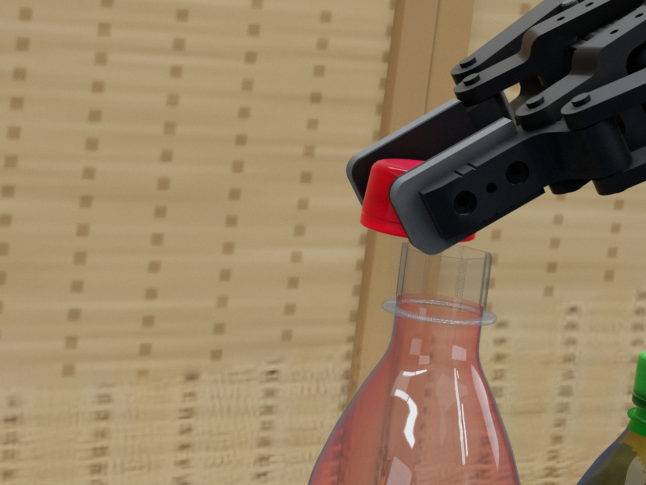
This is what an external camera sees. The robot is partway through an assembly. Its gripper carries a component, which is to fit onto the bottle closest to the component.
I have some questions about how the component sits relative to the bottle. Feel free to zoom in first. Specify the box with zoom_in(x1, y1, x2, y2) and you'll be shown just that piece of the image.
zoom_in(320, 120, 580, 380)
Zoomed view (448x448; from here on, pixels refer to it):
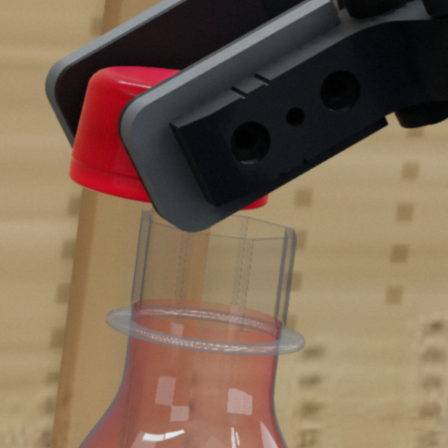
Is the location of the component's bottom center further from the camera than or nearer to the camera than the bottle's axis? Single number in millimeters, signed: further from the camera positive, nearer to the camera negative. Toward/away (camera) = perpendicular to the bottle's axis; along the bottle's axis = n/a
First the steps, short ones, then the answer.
Bottom at (167, 190), bottle at (218, 224)
Gap along the axis ≈ 4.8 mm
Pushed straight on, it lands at (164, 220)
Its miss has a component of 2.7 px nearer to the camera
Scale that way ≈ 0.95 px/mm
Offset = 2.7 / 0.95 = 2.8 mm
Answer: -2.8
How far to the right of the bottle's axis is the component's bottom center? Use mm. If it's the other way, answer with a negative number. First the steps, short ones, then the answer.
Bottom at (167, 190), bottle at (218, 224)
Gap along the axis ≈ 4.8 mm
Pushed straight on, it lands at (164, 220)
Its miss has a component of 54.4 px to the left
Scale that way ≈ 6.3 px/mm
Offset = 54.4 / 6.3 = 8.6 mm
Answer: -8.6
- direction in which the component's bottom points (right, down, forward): [-0.13, 0.98, 0.16]
